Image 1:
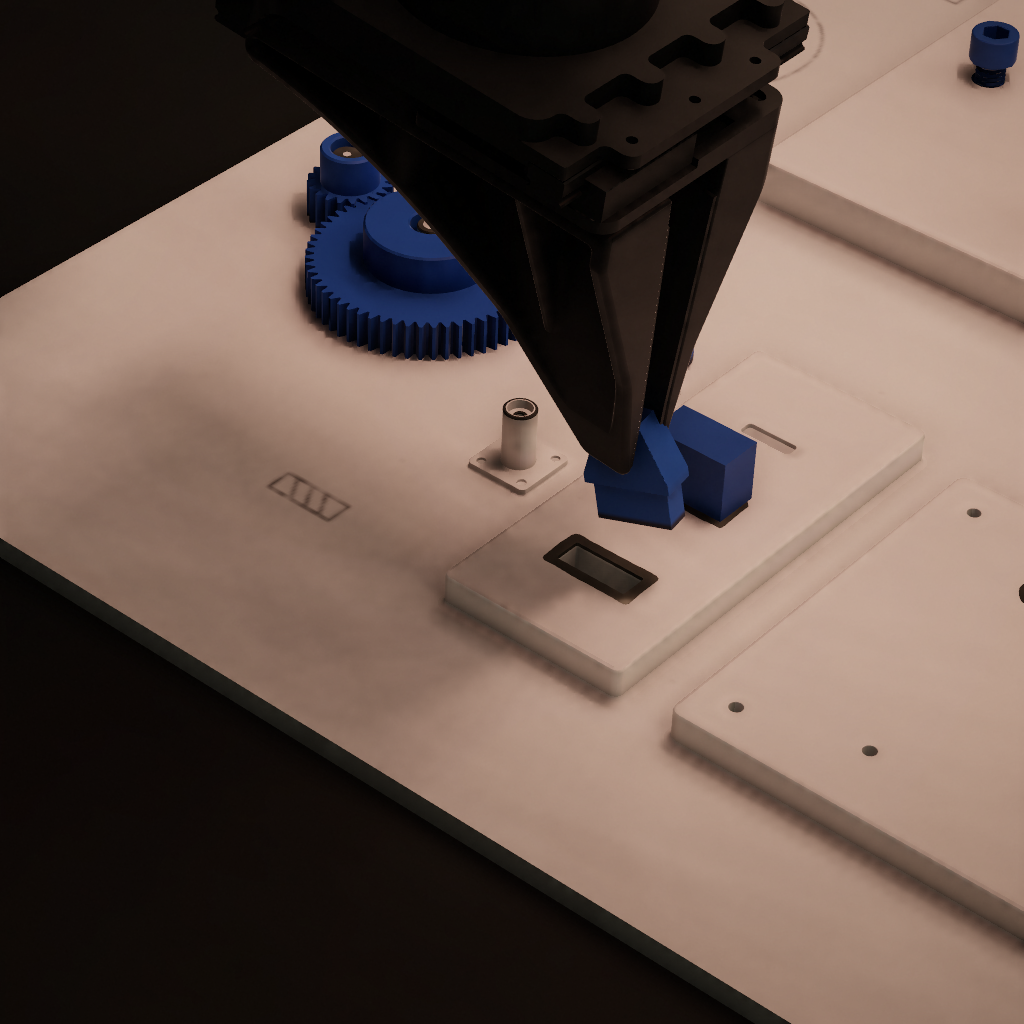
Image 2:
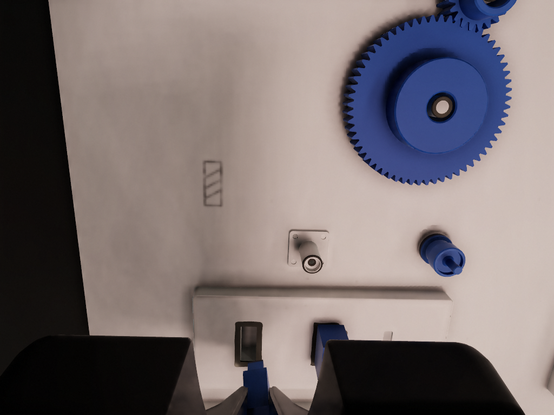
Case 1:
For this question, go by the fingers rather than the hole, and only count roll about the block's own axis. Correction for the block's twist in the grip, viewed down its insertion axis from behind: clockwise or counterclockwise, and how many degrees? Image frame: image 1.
Clockwise 11°

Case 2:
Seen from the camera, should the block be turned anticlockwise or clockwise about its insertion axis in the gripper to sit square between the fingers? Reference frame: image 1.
Clockwise

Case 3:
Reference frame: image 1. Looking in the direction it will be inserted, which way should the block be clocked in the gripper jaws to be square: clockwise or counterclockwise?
Clockwise

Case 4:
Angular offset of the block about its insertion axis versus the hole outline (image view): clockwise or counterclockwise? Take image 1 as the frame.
counterclockwise

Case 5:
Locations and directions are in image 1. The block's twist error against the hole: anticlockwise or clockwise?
The twist error is anticlockwise.

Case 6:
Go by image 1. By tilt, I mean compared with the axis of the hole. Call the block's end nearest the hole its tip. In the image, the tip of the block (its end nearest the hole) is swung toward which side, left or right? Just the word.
right

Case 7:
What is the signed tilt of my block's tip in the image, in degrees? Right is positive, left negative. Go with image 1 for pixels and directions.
10°

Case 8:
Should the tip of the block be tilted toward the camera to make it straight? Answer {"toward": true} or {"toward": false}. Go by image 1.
{"toward": false}

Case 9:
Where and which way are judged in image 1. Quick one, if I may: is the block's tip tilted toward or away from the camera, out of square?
Toward

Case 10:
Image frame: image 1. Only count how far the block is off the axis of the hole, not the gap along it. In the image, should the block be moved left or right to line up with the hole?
Left
